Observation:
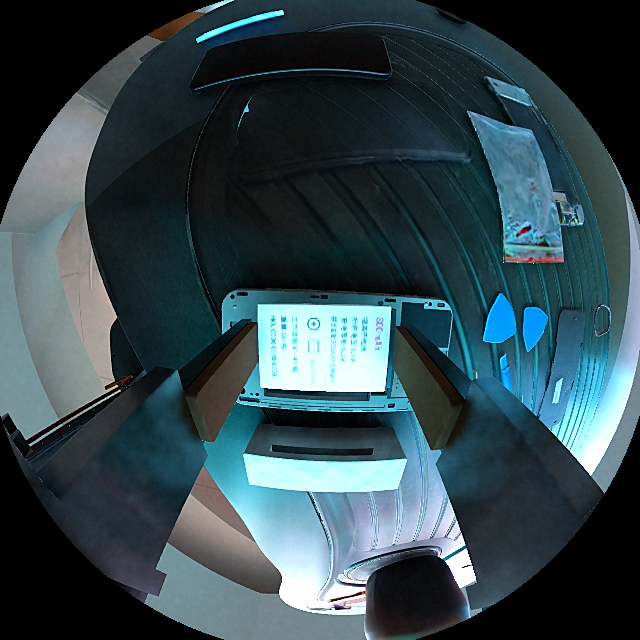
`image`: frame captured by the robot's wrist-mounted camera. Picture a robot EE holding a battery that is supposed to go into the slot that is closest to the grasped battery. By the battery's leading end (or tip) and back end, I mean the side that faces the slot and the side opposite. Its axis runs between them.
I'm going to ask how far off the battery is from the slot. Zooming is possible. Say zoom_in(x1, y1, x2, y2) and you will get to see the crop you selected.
zoom_in(180, 240, 450, 510)
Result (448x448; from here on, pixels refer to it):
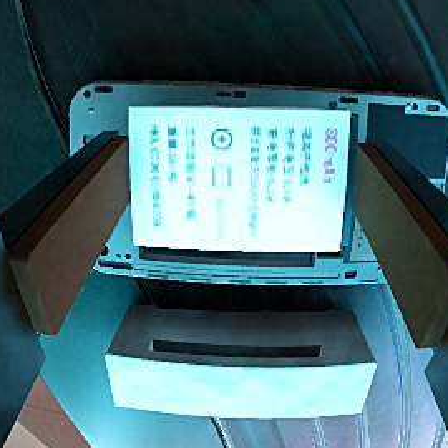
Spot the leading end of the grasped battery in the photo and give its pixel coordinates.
[239, 247]
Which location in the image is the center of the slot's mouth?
[236, 351]
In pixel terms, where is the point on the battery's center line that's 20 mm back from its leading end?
[241, 165]
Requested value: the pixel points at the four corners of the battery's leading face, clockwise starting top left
[138, 238], [342, 243], [347, 251], [133, 245]
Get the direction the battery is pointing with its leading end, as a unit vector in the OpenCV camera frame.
[-0.02, 0.99, 0.13]
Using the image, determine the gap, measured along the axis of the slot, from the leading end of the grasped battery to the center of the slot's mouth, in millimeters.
39
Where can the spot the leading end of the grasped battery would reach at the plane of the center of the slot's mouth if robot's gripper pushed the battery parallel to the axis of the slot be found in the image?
[234, 367]
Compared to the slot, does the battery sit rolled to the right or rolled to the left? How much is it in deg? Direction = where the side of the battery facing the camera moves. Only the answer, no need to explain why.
1° left
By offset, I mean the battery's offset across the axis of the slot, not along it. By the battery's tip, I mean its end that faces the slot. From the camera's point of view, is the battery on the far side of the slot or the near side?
The near side
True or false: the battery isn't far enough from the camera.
True
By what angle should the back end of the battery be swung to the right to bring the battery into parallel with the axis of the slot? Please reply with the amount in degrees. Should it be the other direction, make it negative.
1
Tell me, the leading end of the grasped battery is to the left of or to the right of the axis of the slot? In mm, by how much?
0 mm
